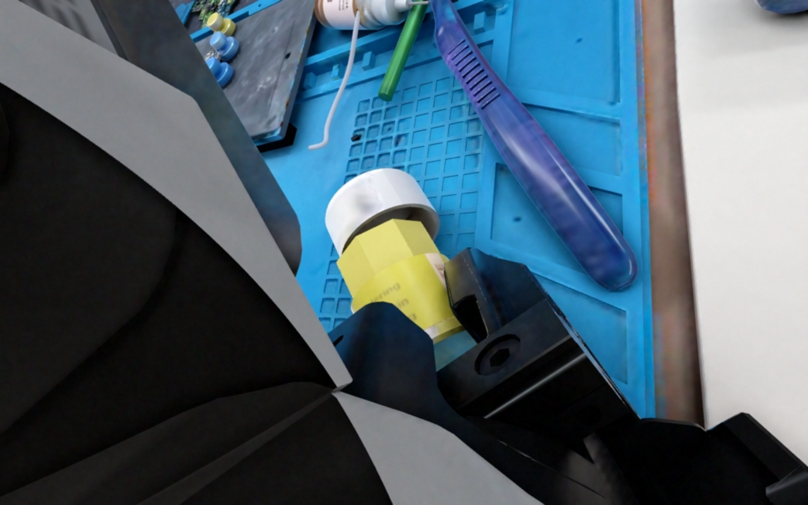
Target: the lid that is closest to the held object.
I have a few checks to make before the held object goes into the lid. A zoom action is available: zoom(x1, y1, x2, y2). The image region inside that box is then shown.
zoom(230, 170, 480, 420)
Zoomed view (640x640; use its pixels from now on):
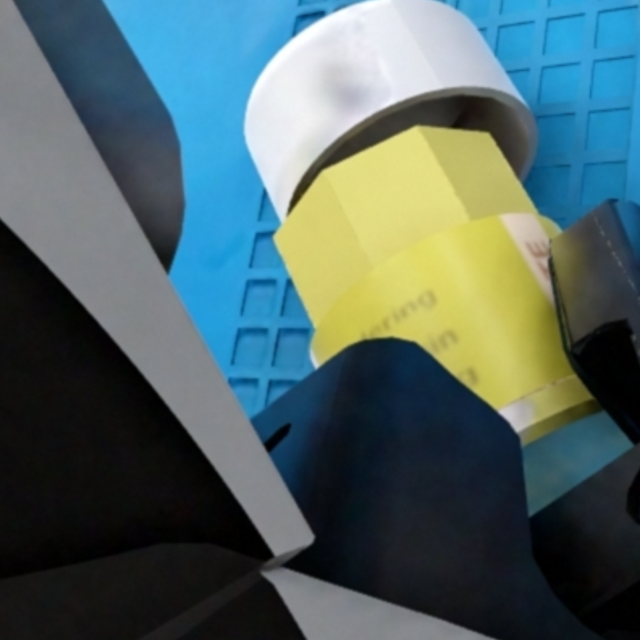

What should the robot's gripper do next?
Tilt the held object's tail end 5° closer to the camera, pivoting on its leading end. Move the held object 4 mm right and 3 mm farther from the camera. Then push it straight in.
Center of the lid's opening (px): [416, 187]
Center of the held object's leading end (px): [389, 207]
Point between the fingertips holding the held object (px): [490, 344]
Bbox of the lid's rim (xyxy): [295, 94, 527, 268]
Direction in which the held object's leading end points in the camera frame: [-0.44, -0.77, 0.46]
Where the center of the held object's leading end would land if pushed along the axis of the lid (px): [381, 190]
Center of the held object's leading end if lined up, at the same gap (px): [424, 203]
